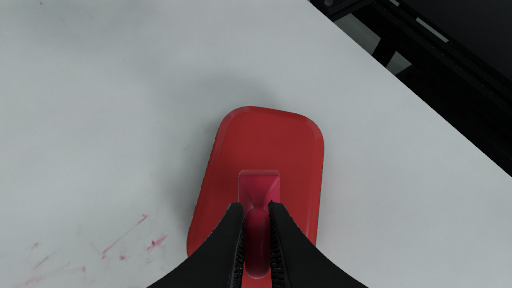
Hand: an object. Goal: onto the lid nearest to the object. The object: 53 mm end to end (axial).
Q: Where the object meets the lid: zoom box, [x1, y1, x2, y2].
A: [100, 28, 360, 288]
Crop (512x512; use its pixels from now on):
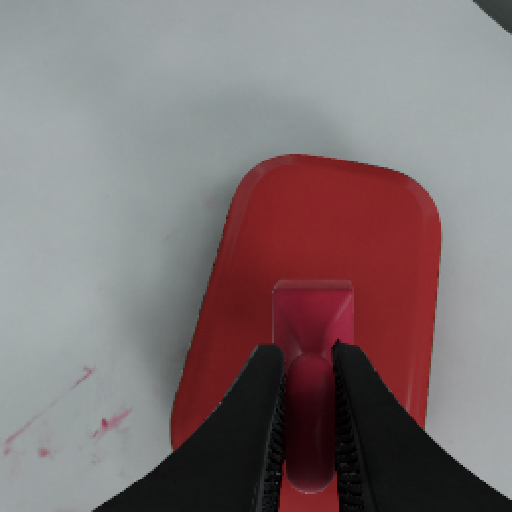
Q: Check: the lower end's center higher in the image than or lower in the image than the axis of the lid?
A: Lower
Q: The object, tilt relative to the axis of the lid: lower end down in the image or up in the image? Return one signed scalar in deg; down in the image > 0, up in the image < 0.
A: -32
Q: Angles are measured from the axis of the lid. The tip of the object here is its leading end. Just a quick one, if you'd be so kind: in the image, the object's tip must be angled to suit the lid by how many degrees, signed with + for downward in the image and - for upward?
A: +32°
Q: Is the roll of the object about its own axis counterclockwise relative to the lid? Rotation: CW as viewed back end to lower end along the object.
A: Yes
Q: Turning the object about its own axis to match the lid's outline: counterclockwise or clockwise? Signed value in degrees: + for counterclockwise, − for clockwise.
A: -11
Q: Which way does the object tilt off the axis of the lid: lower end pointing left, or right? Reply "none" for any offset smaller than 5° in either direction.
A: none
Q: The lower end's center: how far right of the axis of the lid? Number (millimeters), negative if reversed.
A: -1.5
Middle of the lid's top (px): [316, 308]
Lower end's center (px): [314, 348]
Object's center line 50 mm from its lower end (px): [309, 429]
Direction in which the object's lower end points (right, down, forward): [0.03, -0.10, 0.99]
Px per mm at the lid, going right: 2.8
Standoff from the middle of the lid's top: 28.0 mm
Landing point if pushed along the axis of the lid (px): [312, 368]
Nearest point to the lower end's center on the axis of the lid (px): [318, 280]
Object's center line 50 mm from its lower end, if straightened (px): [319, 289]
